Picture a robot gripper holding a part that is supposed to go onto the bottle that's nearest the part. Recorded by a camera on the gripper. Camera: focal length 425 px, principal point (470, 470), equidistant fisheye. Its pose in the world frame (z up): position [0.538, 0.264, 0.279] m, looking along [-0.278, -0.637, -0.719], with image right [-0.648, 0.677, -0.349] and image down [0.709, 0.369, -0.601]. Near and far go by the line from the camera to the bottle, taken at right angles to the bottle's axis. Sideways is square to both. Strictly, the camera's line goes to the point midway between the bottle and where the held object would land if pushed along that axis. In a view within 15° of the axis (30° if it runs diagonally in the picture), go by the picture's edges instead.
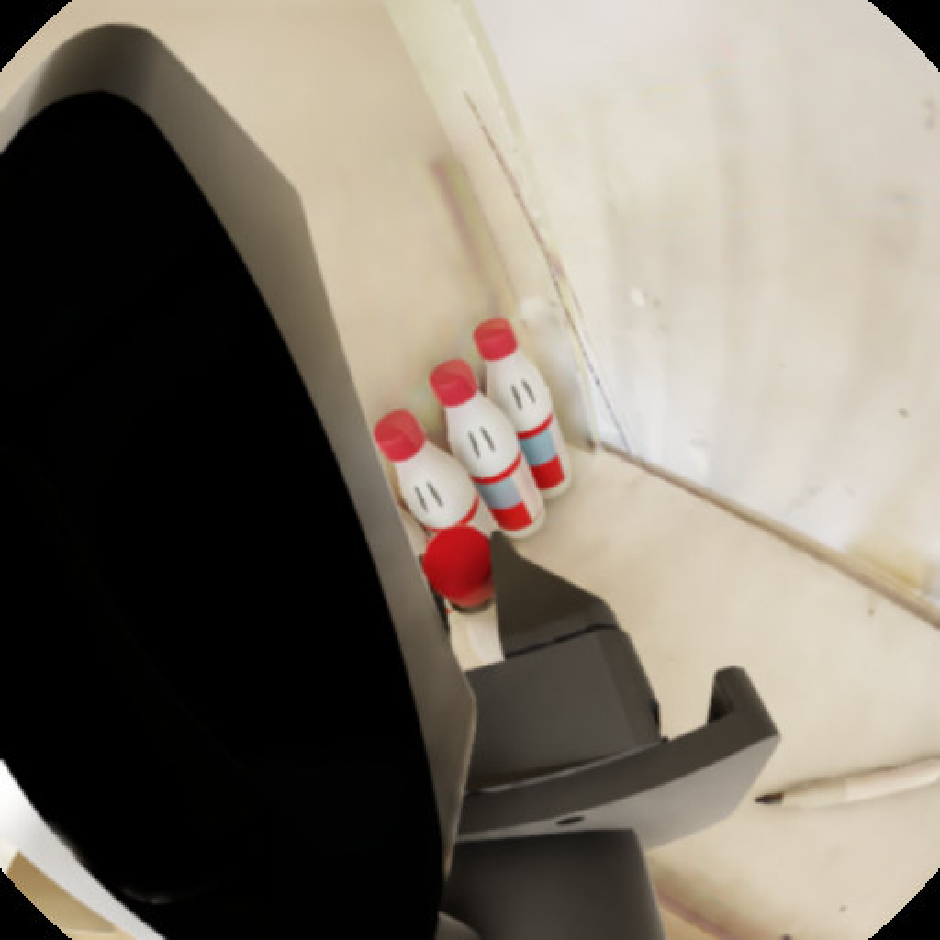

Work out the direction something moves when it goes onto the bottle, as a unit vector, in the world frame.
[0.00, 0.00, -1.00]

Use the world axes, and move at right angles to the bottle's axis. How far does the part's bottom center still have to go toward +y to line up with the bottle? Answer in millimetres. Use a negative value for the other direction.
4

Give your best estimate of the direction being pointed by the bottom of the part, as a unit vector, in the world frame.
[-0.08, -0.17, -0.98]

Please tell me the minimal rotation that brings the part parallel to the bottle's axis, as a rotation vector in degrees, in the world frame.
[10, -4, 0]

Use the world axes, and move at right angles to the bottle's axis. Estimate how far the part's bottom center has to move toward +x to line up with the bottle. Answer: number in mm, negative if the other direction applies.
3

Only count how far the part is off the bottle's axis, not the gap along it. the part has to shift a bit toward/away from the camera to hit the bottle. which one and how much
toward, 4 mm

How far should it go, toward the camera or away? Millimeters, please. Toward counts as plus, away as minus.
+4 mm

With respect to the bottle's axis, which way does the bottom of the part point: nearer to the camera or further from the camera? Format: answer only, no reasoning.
Further

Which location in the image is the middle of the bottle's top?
(473, 585)

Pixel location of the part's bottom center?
(468, 570)

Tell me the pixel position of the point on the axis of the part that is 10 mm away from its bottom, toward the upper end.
(460, 562)

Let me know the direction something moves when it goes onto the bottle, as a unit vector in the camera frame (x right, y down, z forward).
[0.35, 0.60, 0.72]

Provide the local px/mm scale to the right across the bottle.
2.9

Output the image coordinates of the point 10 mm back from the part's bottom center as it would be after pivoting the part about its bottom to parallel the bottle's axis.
(458, 557)

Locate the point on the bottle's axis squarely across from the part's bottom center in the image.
(470, 582)

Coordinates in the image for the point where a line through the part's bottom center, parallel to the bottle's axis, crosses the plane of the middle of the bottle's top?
(471, 573)
